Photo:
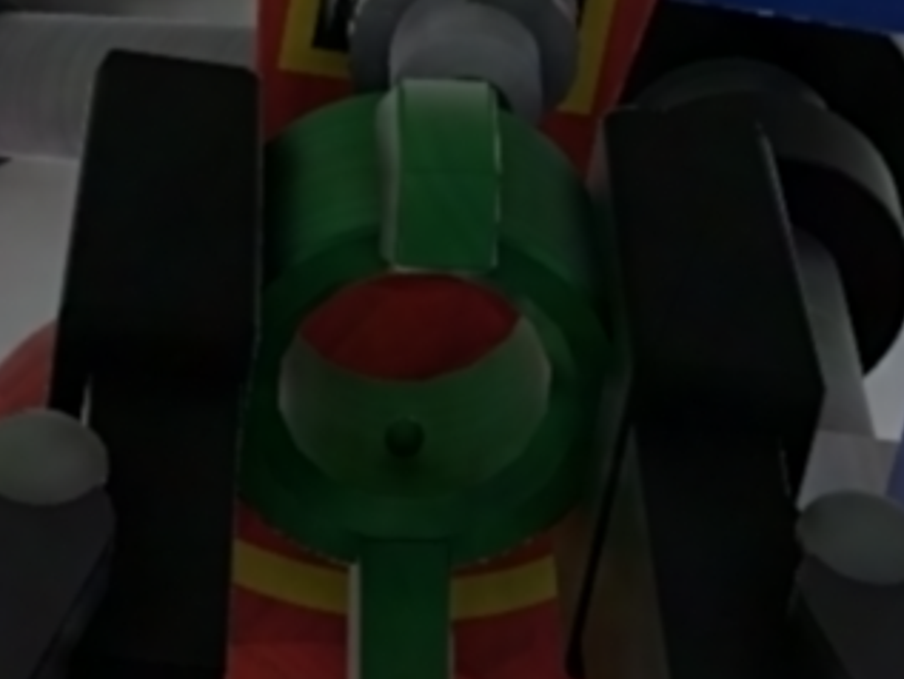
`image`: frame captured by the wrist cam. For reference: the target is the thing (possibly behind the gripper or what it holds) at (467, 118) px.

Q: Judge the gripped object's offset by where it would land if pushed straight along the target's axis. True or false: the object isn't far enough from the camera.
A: False

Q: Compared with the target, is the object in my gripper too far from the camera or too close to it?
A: It's too far from the camera.

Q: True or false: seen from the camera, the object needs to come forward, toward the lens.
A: True

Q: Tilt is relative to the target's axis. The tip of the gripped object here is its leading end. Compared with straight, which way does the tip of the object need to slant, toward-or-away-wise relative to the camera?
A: Toward the camera

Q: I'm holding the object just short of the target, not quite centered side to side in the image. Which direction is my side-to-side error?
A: Leftward.

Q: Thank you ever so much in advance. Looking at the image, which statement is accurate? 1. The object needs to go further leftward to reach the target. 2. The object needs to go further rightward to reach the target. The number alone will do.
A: 2

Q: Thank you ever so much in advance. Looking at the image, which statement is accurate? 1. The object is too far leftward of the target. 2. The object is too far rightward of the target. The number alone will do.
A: 1
